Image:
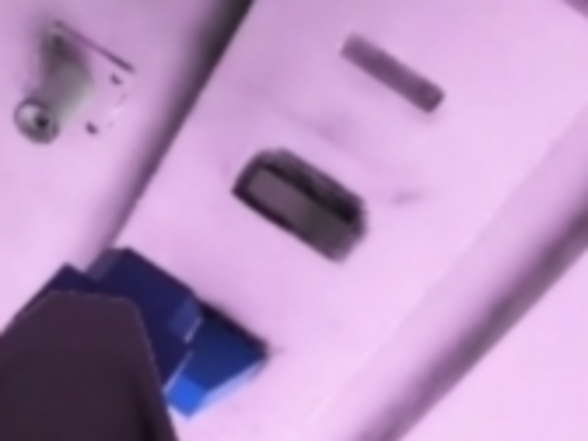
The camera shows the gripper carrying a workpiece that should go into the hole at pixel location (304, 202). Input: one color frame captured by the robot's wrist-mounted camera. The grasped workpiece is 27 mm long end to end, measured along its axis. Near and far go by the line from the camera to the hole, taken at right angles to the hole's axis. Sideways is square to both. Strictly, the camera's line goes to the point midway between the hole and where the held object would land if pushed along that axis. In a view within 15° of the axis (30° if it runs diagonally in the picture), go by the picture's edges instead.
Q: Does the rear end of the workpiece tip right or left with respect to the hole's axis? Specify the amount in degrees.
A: left, 3 degrees
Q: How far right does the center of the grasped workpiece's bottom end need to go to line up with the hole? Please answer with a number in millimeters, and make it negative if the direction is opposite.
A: 13.0
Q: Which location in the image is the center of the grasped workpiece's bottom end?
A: (150, 288)
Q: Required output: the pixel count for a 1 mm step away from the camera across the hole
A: 4.9
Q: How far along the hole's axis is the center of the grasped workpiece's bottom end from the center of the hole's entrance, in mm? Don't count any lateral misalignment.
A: 33.0 mm
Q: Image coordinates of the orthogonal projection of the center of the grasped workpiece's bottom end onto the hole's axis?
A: (236, 320)
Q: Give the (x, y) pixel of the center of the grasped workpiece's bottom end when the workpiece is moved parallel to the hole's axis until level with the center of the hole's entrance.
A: (228, 176)
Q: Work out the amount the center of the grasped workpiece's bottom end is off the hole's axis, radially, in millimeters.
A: 13.6 mm
